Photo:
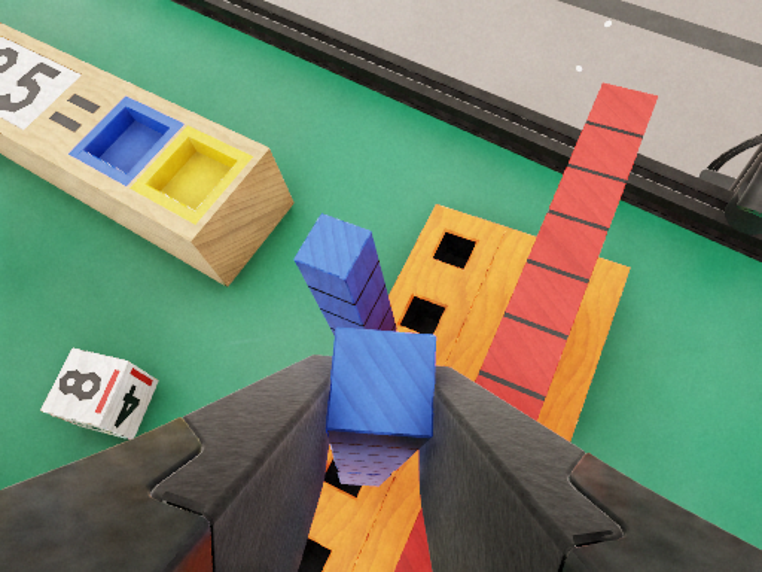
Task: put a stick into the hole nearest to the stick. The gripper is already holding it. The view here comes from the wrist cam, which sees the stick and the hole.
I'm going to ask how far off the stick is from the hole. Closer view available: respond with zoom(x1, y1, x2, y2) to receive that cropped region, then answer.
zoom(270, 350, 430, 510)
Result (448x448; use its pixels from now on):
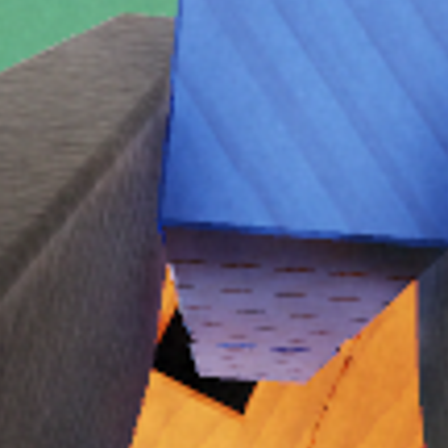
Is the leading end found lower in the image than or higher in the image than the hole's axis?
Lower
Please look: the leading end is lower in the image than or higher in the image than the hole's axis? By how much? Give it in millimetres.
1.6 mm lower
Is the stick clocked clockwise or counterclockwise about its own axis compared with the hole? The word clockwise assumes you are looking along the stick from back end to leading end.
Counterclockwise
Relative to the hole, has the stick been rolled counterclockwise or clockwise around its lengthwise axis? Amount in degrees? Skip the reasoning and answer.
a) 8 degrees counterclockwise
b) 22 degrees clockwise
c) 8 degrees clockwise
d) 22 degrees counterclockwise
d
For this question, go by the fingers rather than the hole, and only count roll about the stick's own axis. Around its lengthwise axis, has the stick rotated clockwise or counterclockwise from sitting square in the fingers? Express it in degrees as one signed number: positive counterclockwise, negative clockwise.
1
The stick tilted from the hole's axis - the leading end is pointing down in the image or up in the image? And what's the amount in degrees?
5 degrees up
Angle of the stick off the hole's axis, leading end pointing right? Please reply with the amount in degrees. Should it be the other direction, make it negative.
-10
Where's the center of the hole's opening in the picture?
(218, 337)
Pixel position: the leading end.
(256, 321)
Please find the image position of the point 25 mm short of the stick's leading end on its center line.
(261, 304)
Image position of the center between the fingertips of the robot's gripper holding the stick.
(308, 74)
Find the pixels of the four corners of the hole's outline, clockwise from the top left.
(194, 259), (295, 308), (243, 420), (141, 367)
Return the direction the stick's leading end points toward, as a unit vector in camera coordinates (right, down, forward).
[-0.05, 0.37, 0.93]
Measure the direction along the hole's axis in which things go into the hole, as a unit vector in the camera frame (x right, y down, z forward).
[0.12, 0.44, 0.89]
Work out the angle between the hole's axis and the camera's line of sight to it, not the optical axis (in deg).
14
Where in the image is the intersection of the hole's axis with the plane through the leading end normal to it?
(188, 310)
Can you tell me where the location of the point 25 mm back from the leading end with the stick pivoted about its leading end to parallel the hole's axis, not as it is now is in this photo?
(223, 284)
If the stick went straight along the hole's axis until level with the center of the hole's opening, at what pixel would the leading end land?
(280, 348)
